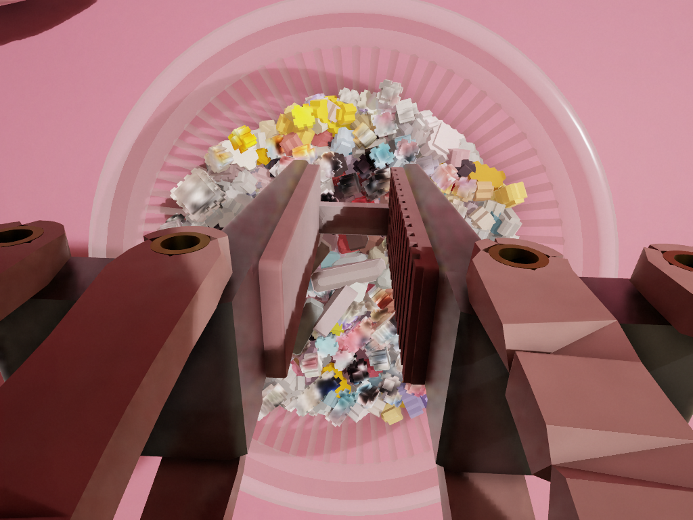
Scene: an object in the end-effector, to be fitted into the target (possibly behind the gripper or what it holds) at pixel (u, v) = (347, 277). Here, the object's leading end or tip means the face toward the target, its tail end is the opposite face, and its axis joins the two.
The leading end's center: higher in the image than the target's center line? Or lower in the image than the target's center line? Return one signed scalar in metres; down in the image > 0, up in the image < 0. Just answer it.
-0.019
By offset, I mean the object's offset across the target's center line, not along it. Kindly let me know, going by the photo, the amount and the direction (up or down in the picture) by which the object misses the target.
Up, 19 mm
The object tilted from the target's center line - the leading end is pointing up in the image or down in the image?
up
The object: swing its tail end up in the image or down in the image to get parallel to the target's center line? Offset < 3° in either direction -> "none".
up
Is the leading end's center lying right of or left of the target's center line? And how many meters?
0.002 m right
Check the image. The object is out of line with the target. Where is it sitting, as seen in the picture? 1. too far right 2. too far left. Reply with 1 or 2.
1
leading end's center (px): [353, 216]
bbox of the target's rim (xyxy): [102, 8, 602, 503]
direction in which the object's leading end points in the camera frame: [0.03, -0.31, 0.95]
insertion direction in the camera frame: [0.03, -0.15, 0.99]
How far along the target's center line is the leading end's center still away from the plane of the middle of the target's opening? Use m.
Unclear from nearly end-on: probably 0.010 to 0.023 m. A side view would settle it.
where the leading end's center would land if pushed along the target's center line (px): [354, 214]
